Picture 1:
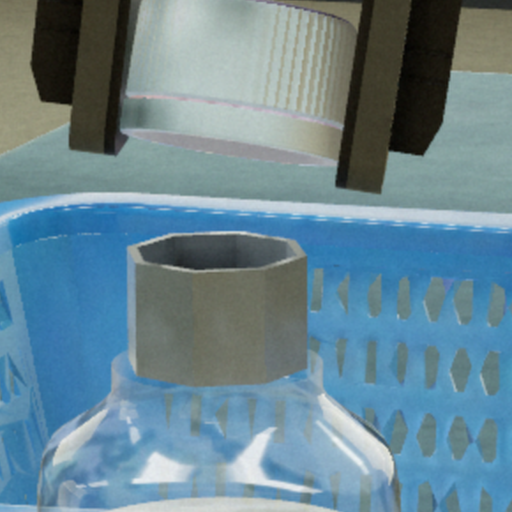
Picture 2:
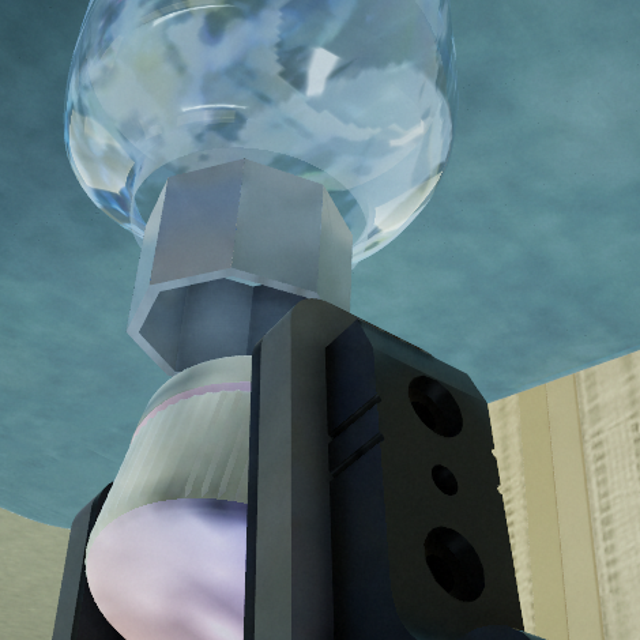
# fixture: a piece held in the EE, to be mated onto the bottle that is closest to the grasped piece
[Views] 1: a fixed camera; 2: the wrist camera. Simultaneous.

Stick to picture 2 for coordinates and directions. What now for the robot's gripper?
Swing the piece's tail end 10° right and 15° to the far side, pivoting on its leading end. Move the piece 6.1 mm left. Then push it straight on.
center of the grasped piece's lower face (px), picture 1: (229, 148)
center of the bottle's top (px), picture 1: (216, 251)
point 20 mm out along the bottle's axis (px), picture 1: (215, 116)
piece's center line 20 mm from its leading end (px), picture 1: (250, 10)
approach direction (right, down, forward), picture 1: [0.01, 0.98, 0.22]
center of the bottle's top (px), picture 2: (238, 336)
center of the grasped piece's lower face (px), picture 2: (278, 462)
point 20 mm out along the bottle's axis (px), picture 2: (221, 484)
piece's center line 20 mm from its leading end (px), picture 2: (234, 606)
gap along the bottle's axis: 16.4 mm
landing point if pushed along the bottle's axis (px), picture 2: (287, 343)
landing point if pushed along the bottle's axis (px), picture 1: (230, 260)
